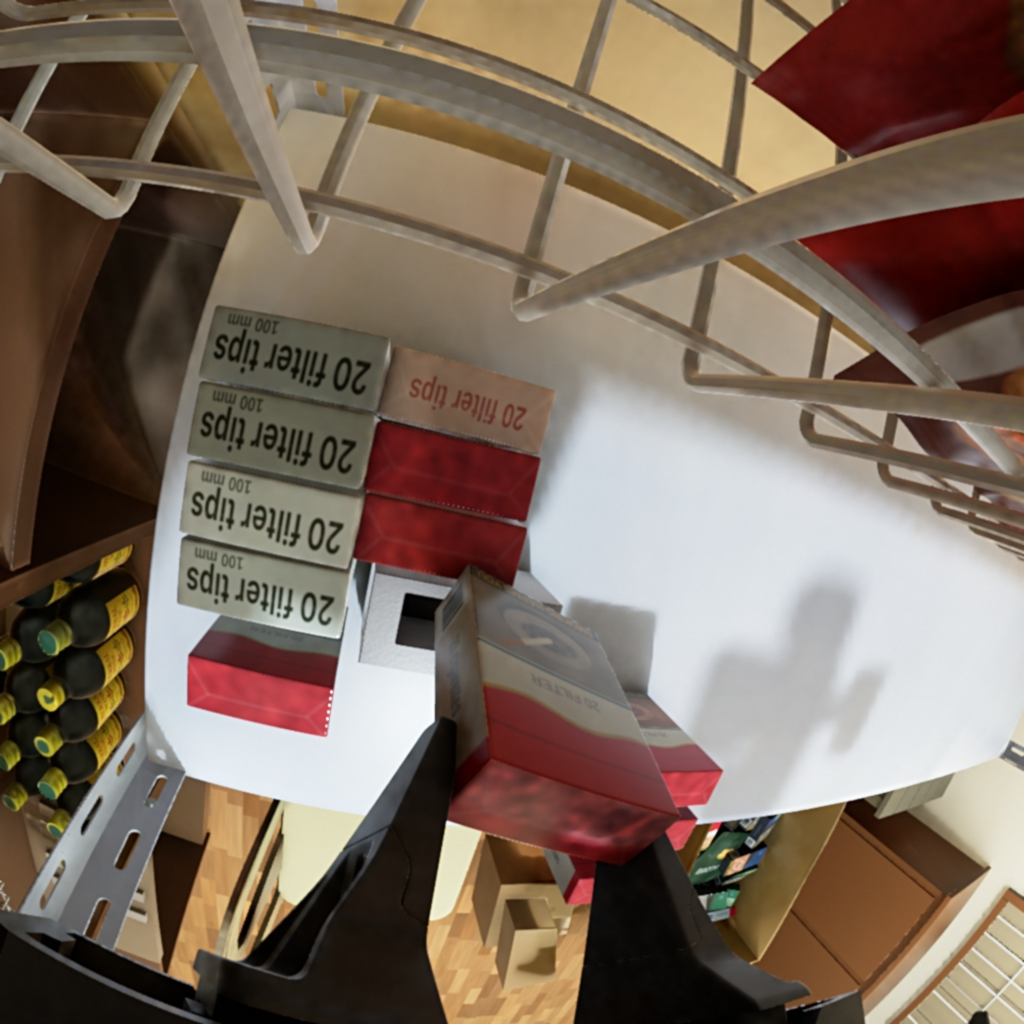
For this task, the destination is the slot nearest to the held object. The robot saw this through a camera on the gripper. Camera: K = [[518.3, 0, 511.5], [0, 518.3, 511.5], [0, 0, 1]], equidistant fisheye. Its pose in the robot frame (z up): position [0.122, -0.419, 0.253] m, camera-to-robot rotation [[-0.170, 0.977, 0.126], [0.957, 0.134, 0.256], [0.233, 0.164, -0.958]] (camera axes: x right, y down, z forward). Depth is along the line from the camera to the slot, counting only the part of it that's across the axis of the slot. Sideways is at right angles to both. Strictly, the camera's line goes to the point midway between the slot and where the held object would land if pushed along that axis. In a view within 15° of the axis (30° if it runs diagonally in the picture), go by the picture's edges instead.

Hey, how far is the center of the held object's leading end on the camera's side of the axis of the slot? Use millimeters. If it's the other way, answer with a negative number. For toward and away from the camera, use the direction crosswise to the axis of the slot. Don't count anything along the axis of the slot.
7.8
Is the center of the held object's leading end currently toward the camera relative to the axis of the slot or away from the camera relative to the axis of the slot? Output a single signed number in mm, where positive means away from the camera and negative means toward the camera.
-7.8
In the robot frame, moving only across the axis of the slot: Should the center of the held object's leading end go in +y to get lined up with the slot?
no
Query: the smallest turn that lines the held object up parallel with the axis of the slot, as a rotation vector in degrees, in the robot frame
[-5, -11, 0]
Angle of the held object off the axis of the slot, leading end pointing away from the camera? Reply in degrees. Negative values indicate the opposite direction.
-7
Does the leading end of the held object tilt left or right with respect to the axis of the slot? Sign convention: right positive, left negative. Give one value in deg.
10
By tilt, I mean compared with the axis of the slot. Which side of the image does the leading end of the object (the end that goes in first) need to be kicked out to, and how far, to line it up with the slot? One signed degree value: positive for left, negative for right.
10°
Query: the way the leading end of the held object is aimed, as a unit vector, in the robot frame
[-0.19, 0.08, -0.98]
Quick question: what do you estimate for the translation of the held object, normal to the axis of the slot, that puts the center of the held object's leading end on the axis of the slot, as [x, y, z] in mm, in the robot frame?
[17.2, -11.2, 0.0]
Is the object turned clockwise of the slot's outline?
Yes.
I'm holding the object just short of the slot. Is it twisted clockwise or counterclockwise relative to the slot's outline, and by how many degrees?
Clockwise, 18 degrees.
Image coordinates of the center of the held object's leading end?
[517, 623]
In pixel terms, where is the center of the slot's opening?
[465, 630]
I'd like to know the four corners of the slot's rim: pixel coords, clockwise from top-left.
[405, 591], [535, 614], [522, 663], [394, 644]
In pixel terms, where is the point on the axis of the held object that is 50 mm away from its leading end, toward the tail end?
[541, 716]
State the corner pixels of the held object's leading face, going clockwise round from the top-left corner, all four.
[469, 562], [595, 631], [559, 674], [434, 611]
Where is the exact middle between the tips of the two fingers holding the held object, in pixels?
[536, 762]
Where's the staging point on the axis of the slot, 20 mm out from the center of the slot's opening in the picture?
[473, 649]
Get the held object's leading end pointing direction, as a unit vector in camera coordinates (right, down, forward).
[-0.12, -0.34, 0.93]
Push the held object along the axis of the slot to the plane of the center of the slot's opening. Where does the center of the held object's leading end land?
[498, 594]
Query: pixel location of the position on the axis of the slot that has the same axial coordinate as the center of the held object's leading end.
[479, 664]
